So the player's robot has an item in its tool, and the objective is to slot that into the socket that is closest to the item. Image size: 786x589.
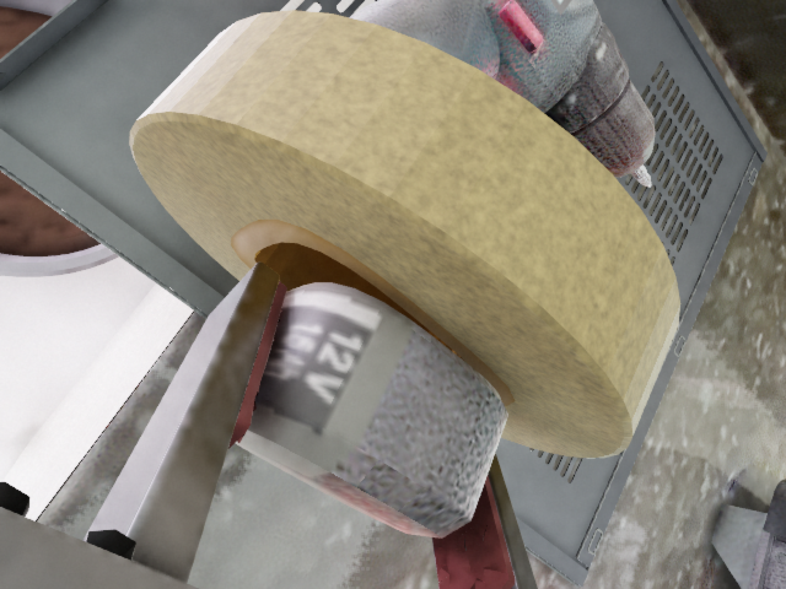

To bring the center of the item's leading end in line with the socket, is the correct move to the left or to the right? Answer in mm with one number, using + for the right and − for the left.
-8
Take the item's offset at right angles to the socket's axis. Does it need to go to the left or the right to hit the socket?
left
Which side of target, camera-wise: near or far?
Near.
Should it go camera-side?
No.
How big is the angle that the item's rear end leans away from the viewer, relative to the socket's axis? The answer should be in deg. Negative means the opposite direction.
-6
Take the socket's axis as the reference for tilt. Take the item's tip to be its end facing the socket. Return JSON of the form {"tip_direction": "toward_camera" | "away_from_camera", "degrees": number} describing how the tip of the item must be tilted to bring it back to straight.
{"tip_direction": "toward_camera", "degrees": 6}
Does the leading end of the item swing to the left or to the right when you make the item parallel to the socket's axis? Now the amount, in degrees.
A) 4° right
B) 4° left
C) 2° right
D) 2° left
A
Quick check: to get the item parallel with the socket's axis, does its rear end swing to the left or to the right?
Left
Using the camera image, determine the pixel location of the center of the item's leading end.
(384, 354)
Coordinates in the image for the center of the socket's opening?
(362, 321)
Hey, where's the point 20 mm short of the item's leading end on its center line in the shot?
(342, 435)
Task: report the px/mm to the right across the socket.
4.3
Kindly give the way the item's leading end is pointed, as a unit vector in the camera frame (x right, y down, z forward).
[0.43, -0.81, 0.41]
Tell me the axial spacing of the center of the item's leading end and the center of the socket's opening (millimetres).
4
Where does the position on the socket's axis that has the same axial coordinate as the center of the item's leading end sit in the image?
(352, 337)
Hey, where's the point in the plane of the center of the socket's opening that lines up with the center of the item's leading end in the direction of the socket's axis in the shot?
(393, 338)
